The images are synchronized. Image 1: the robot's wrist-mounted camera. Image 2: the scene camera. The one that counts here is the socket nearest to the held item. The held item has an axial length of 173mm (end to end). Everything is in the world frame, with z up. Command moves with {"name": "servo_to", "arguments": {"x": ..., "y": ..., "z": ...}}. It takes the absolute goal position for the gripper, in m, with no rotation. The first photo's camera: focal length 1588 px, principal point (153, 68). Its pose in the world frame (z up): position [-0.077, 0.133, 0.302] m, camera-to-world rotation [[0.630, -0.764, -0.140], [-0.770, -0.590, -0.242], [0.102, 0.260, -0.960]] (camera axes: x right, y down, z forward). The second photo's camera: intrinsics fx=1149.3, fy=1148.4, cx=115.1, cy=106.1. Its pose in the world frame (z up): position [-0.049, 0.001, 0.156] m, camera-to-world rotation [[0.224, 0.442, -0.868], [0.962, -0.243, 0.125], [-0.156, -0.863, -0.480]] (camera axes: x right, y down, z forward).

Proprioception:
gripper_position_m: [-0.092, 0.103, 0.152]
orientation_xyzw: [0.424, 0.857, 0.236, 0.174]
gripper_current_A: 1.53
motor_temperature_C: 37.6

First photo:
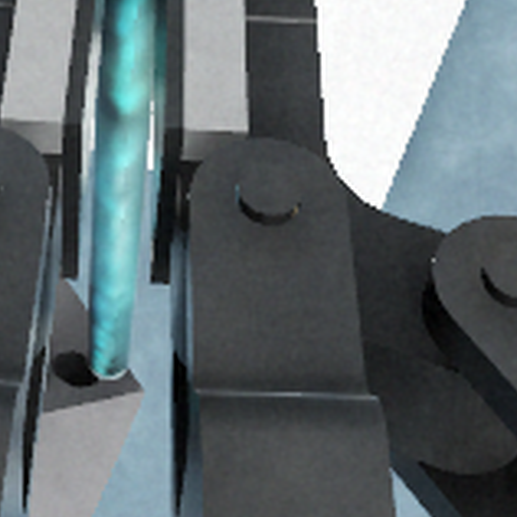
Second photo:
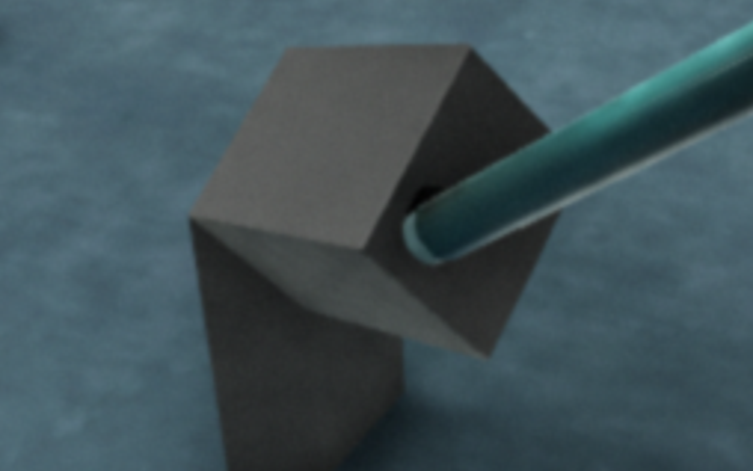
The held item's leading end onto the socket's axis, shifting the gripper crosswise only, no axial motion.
{"name": "servo_to", "arguments": {"x": -0.094, "y": 0.107, "z": 0.153}}
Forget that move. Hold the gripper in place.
{"name": "servo_to", "arguments": {"x": -0.092, "y": 0.103, "z": 0.152}}
